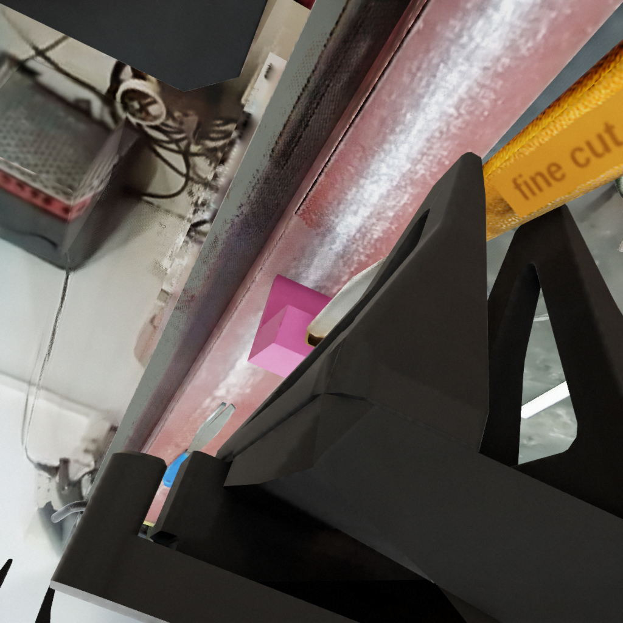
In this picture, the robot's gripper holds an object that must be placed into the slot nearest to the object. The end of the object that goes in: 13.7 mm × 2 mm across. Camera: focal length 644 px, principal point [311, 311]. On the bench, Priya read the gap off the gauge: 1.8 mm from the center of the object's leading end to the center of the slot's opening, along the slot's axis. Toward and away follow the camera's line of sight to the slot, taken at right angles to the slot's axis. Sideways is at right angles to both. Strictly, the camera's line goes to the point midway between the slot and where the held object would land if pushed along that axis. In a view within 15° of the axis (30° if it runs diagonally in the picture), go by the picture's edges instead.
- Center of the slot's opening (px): [330, 343]
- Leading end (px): [313, 333]
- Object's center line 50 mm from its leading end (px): [358, 302]
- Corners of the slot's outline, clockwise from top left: [312, 325], [354, 344], [348, 361], [305, 342]
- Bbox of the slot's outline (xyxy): [305, 325, 354, 361]
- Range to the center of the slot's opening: 26.3 cm
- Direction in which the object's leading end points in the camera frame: [-0.30, 0.24, 0.92]
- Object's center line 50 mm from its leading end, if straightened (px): [359, 305]
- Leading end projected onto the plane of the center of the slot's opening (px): [312, 334]

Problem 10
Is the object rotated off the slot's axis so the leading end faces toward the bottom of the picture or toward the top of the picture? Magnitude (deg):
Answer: Down, 1.1 degrees

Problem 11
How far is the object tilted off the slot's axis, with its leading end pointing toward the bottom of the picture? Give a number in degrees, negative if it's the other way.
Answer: 1.1

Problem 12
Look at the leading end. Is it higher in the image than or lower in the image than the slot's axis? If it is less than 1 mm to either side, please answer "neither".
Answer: Higher

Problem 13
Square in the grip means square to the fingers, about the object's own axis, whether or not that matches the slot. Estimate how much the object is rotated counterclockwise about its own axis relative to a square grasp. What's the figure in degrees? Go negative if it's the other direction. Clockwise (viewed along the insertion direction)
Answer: 1.2

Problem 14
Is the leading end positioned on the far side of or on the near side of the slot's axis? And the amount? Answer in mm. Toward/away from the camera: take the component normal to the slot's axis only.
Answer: Near side, 5.0 mm

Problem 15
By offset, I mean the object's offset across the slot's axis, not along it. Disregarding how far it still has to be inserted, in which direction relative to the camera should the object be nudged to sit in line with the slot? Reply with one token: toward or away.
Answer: away
